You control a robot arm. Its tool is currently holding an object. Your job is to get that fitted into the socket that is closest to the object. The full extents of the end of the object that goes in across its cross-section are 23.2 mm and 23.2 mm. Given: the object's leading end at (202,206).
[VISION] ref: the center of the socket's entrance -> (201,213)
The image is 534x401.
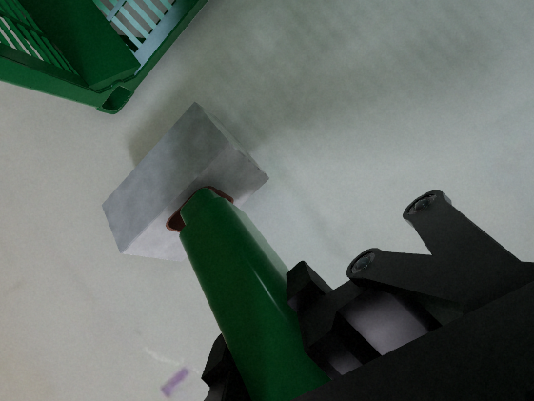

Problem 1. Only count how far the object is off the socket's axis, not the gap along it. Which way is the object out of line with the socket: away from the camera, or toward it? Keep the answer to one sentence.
It is out of line toward the camera.
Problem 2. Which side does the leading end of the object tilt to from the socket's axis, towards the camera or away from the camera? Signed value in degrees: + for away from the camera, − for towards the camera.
14
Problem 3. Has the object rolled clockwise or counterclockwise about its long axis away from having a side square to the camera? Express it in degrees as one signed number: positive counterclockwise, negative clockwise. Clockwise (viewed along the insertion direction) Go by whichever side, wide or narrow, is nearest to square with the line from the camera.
20
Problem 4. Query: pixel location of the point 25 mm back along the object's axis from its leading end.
(227,246)
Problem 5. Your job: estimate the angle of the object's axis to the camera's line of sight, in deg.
42
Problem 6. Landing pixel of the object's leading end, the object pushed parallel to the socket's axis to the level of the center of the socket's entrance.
(197,198)
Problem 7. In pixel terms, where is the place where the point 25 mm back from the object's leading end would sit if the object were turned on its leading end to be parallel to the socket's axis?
(232,253)
